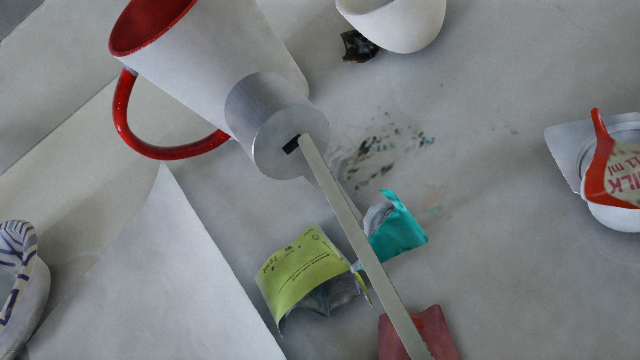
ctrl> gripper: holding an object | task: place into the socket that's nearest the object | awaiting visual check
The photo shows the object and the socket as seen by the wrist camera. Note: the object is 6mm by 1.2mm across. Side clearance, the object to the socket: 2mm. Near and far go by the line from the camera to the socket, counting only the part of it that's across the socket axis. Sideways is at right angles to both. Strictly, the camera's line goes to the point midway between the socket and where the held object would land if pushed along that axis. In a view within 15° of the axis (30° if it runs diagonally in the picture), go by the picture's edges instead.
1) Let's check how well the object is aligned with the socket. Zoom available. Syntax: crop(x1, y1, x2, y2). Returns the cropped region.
crop(250, 90, 350, 190)
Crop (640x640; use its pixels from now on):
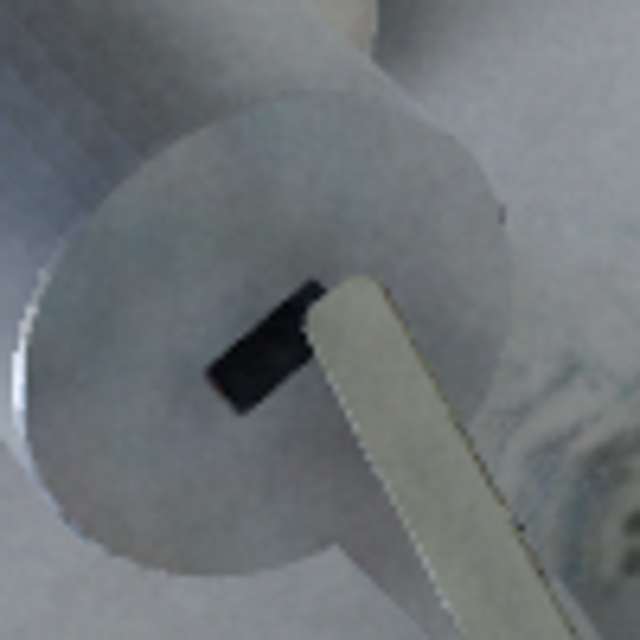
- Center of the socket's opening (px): (276, 348)
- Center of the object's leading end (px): (335, 292)
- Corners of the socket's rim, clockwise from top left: (199, 374), (314, 275), (352, 323), (239, 419)
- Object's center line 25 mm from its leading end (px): (488, 576)
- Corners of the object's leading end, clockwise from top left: (295, 313), (367, 263), (375, 271), (303, 321)
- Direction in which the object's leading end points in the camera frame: [-0.39, -0.74, 0.55]
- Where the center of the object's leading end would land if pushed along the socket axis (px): (318, 273)
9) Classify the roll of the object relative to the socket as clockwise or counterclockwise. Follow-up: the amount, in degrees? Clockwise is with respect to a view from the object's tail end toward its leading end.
Counterclockwise, 2.9°
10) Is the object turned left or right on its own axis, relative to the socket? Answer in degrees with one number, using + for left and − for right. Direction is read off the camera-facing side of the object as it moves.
+2.9
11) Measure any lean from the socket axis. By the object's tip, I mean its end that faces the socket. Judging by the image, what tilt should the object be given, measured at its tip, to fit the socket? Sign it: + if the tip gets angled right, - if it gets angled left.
-11.3°
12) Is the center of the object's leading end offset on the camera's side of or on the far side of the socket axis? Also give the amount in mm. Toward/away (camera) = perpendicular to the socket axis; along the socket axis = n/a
Camera's side, 2.3 mm
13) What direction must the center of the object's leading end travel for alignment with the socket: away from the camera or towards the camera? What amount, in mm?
Away, 2.3 mm
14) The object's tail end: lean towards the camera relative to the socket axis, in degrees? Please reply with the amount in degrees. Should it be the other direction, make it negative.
-11.6
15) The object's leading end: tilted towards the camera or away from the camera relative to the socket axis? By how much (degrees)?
Towards, 11.6°
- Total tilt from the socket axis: 16.2°
